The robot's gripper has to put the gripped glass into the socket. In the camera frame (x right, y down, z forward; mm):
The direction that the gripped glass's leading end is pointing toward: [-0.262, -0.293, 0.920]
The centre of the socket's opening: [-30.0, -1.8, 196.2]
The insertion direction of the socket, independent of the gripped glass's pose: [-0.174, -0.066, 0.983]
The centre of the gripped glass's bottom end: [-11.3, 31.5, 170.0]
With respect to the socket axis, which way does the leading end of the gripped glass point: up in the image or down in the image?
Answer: up
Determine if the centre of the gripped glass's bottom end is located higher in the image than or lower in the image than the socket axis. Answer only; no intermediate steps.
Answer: lower
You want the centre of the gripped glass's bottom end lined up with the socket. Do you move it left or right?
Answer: left
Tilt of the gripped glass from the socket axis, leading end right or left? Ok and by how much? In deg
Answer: 5° left
